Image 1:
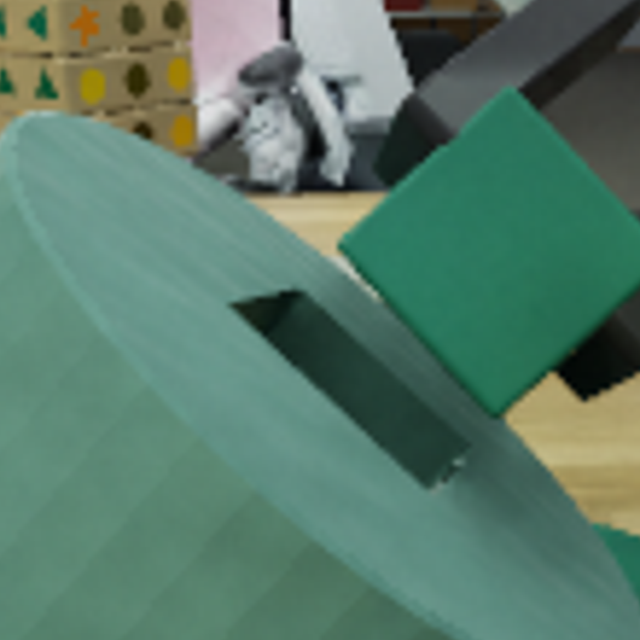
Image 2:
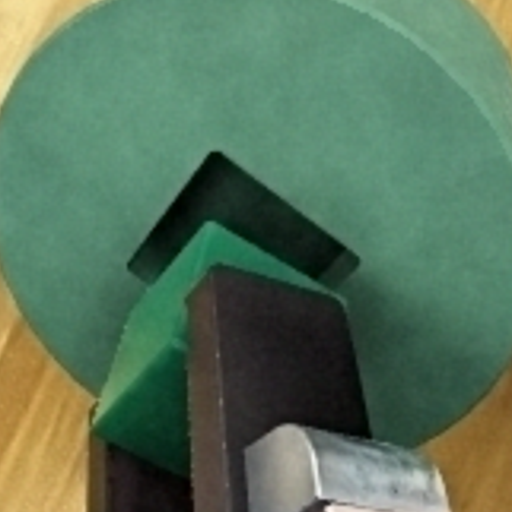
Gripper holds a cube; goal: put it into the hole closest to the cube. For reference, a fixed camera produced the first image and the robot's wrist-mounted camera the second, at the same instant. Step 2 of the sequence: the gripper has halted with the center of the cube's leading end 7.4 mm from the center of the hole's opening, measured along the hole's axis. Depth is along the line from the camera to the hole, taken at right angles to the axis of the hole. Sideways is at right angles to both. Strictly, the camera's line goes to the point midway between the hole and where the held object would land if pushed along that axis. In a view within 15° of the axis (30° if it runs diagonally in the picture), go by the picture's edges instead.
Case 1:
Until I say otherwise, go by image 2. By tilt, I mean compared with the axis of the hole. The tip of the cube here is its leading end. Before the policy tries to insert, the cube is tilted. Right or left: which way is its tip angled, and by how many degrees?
Left, 10 degrees

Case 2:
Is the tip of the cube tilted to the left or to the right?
The tip is tilted to the left.

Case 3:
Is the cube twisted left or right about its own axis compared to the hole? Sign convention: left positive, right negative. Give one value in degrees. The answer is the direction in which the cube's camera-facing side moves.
-1

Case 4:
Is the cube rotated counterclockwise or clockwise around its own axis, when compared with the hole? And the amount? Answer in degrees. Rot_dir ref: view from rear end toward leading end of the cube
clockwise, 1 degree

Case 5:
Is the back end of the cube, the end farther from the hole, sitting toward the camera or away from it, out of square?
Away from it
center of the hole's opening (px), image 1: [360, 382]
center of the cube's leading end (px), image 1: [417, 339]
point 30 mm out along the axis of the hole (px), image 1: [540, 182]
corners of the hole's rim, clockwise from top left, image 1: [225, 303], [300, 287], [472, 447], [434, 498]
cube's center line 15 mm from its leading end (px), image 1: [515, 250]
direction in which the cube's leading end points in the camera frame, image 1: [-0.74, 0.67, -0.01]
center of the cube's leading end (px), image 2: [236, 304]
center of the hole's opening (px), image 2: [237, 264]
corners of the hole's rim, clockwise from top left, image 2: [213, 146], [364, 260], [258, 366], [124, 267]
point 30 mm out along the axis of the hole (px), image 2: [177, 374]
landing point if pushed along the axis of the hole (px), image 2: [248, 280]
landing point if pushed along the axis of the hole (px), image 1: [375, 386]
